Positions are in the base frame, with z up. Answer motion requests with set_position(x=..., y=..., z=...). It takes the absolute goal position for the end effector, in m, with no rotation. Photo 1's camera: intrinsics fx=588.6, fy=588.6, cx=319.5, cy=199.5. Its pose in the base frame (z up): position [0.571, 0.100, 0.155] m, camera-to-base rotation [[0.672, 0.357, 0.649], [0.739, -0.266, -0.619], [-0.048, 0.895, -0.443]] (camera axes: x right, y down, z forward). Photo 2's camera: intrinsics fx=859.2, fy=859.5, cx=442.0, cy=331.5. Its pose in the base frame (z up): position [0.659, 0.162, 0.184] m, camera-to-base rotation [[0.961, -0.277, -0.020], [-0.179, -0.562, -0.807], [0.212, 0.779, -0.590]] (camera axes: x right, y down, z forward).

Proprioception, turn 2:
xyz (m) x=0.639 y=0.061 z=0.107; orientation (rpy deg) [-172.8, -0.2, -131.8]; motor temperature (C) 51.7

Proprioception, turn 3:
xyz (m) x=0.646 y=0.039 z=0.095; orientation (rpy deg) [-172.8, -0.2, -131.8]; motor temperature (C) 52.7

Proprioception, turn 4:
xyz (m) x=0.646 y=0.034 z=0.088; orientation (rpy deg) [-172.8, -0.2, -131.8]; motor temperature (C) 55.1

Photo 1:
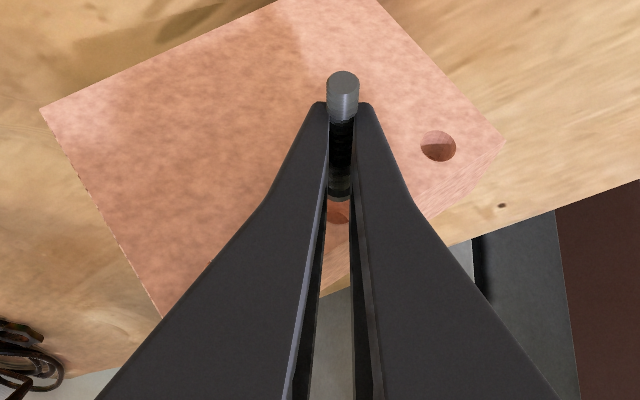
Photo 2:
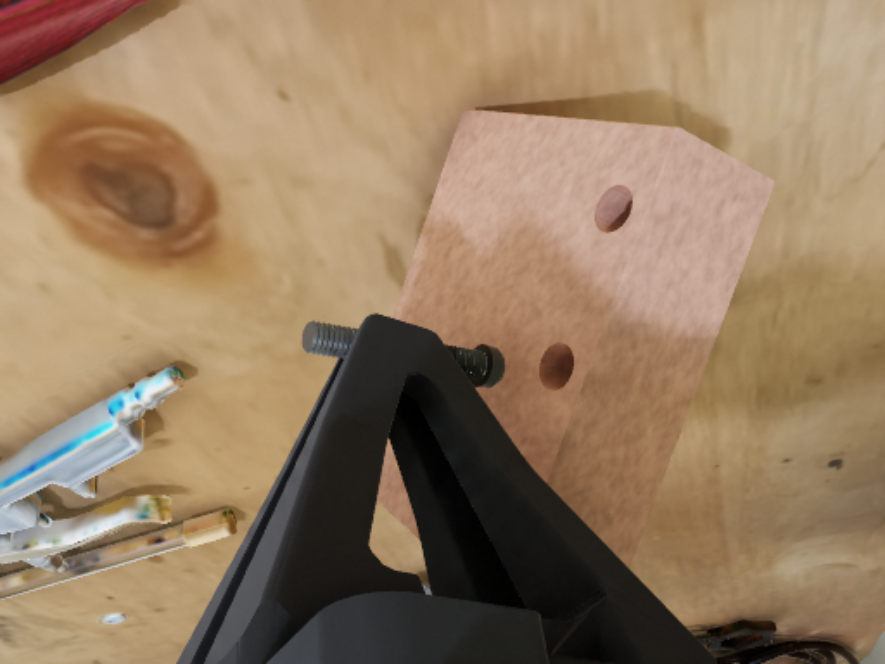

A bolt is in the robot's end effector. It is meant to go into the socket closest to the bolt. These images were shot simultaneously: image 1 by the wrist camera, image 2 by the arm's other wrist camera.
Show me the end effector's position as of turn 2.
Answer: x=0.639 y=0.061 z=0.107
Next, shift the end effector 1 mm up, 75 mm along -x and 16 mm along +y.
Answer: set_position(x=0.571, y=0.050, z=0.089)
